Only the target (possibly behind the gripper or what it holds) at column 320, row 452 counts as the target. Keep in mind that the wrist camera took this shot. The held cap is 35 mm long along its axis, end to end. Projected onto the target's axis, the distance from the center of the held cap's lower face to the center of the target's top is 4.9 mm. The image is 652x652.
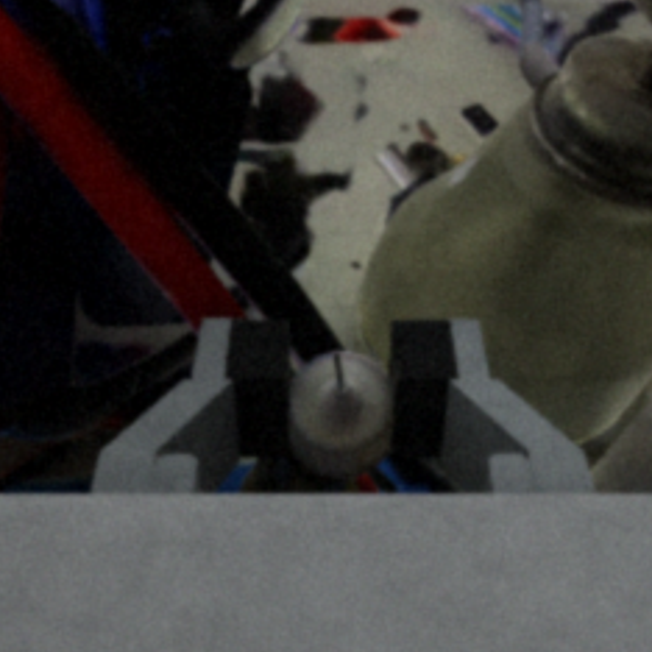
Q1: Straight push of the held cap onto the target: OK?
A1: Not yet. Tilt the held cap's rear end 7° right and 24° away from the camera, pivoting on its leading end. Move the held cap 1.1 mm left and 3.9 mm towards the camera. Then guide it straight on.
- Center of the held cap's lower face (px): (340, 423)
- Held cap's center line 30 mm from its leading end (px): (342, 363)
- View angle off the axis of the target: 37°
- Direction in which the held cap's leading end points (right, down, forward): [-0.01, 0.30, 0.95]
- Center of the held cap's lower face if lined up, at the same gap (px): (327, 436)
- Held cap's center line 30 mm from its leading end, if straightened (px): (394, 307)
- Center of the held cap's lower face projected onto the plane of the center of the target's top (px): (333, 439)
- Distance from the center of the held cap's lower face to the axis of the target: 4.1 mm
